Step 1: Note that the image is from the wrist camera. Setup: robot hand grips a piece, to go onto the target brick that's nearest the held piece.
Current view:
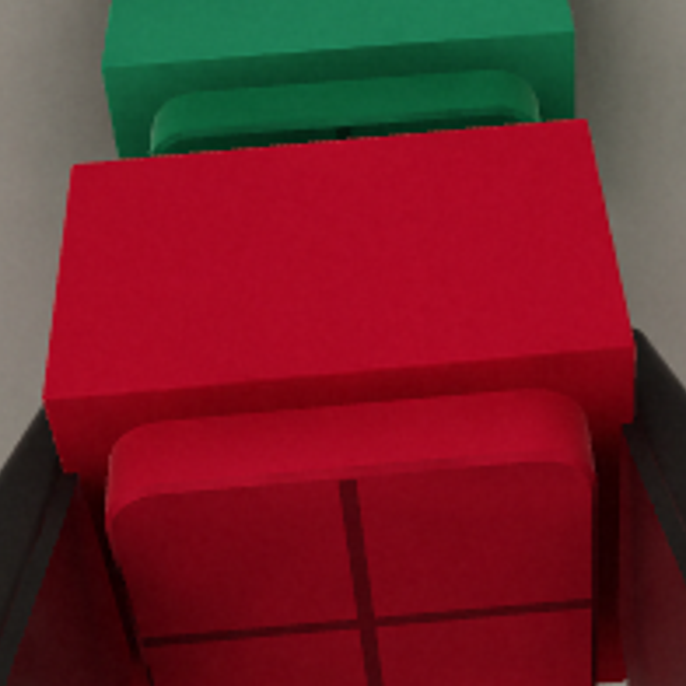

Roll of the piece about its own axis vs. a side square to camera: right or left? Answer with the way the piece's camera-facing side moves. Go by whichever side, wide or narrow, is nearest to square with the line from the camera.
Left
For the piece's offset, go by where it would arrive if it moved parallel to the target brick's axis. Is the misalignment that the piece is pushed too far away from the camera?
No
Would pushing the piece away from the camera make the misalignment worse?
No
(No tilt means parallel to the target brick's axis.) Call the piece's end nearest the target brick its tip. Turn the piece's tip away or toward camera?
away
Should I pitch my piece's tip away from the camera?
Yes.
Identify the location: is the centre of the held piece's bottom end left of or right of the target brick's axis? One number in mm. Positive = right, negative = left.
-1
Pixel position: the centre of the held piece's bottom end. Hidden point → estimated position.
x=351, y=319
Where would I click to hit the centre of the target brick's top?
x=358, y=275
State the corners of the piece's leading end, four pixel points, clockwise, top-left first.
x=70, y=162, x=587, y=116, x=587, y=452, x=152, y=491
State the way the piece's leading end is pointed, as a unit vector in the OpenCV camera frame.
[-0.06, -0.65, 0.76]
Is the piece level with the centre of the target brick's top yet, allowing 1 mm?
No
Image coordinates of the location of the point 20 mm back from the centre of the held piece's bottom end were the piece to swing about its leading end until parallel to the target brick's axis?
x=359, y=551
